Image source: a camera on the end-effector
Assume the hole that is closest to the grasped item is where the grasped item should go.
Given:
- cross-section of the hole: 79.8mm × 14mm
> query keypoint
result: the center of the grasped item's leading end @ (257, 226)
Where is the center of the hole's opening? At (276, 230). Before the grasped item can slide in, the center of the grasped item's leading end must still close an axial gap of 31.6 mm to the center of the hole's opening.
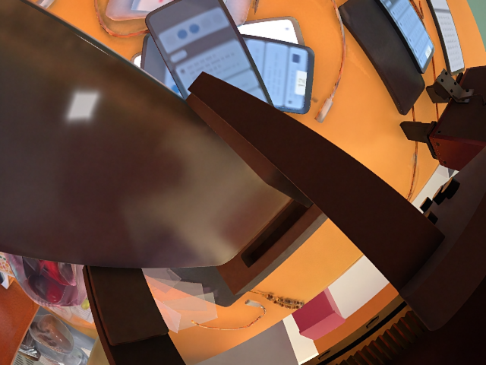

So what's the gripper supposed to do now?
It's lined up and straight, so guide it straight in.
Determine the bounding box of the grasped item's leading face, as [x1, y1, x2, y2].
[222, 185, 296, 262]
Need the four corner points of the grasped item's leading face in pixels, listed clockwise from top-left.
(287, 185), (296, 194), (228, 262), (222, 253)
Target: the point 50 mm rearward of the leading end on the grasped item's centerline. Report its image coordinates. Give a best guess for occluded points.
(207, 217)
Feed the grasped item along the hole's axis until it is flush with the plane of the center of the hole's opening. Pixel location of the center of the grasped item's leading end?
(276, 230)
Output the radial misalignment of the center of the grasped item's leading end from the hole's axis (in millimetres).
0.0 mm
